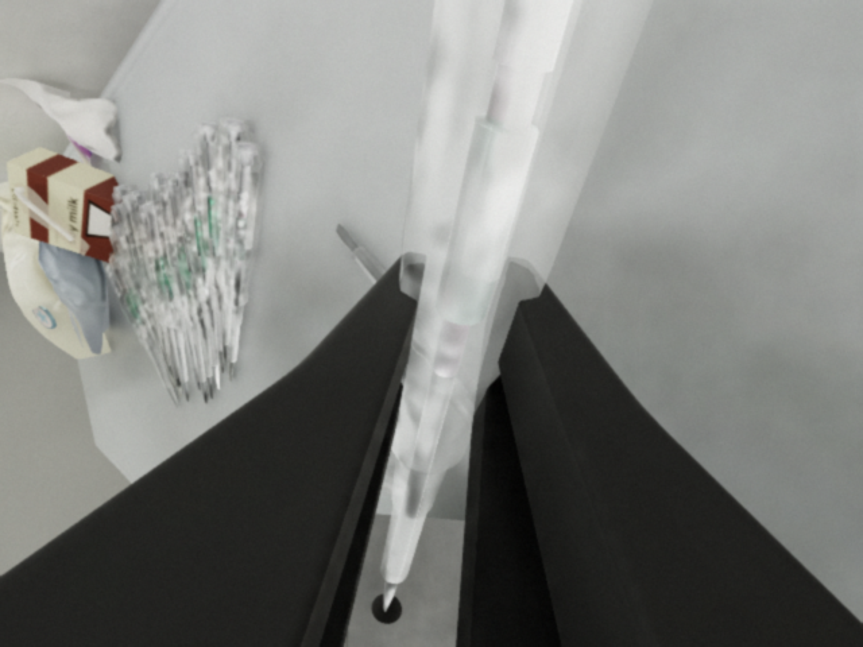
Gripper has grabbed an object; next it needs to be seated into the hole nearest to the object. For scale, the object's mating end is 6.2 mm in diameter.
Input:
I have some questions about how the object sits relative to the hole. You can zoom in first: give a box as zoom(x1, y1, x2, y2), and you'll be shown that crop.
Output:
zoom(270, 457, 460, 647)
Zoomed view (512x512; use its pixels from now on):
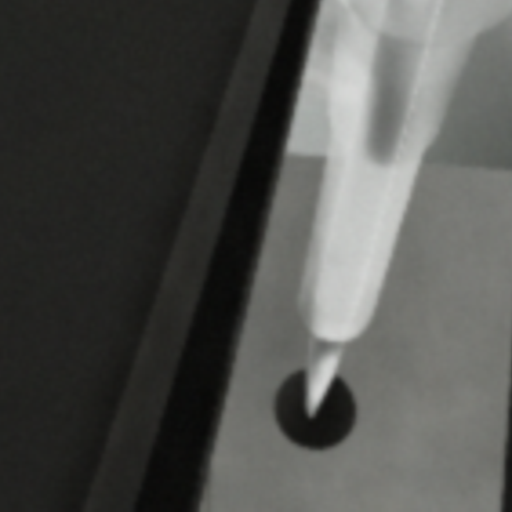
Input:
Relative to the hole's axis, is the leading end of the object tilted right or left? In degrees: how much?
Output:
right, 1°
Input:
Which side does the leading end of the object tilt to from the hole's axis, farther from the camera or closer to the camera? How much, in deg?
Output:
farther, 11°
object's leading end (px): [314, 391]
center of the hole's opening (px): [315, 408]
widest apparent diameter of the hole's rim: 84 px
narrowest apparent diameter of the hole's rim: 79 px
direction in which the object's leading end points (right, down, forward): [-0.16, 0.76, 0.62]
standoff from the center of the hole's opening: 2.3 mm
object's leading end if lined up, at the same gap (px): [319, 391]
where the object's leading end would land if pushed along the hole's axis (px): [309, 407]
